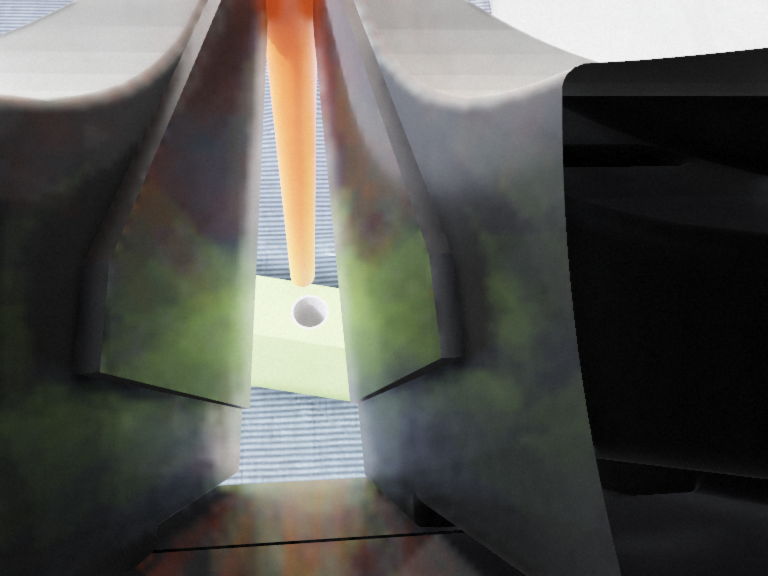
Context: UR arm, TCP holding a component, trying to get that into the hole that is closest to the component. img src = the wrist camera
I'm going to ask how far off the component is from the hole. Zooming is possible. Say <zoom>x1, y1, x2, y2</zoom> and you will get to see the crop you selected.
<zoom>230, 210, 360, 340</zoom>
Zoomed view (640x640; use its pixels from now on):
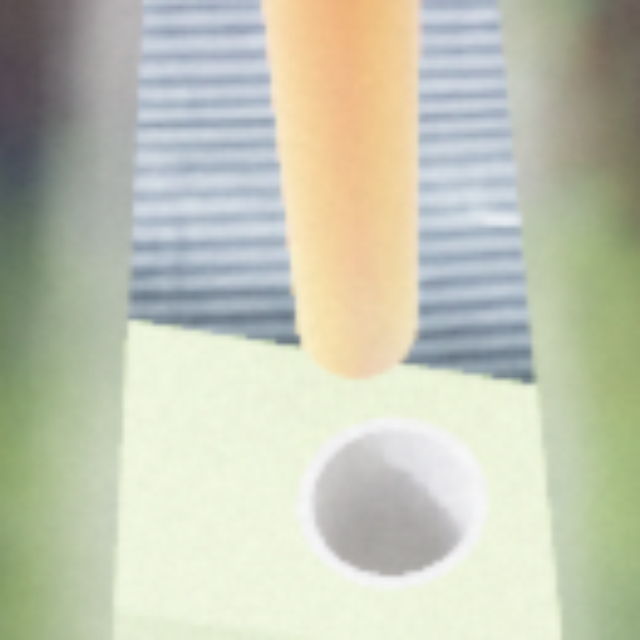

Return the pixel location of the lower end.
(357,324)

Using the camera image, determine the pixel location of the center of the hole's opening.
(393,501)

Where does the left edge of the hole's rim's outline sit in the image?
(311,508)

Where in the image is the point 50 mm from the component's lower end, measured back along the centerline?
(345,87)

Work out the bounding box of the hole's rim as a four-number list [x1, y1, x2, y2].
[311, 429, 474, 575]

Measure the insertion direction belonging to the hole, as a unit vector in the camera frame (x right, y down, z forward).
[-0.06, 0.46, 0.89]

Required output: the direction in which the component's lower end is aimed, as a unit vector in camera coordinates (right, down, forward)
[-0.10, 0.26, 0.96]

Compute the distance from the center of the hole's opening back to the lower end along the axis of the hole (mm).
24 mm

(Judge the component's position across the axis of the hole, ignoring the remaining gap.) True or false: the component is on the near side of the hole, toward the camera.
False

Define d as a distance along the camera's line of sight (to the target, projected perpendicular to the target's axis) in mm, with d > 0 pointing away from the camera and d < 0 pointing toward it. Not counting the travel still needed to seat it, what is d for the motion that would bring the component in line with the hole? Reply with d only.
-3

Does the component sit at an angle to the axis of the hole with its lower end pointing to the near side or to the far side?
Far side

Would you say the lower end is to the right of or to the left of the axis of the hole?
Left

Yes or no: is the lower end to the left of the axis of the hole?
Yes
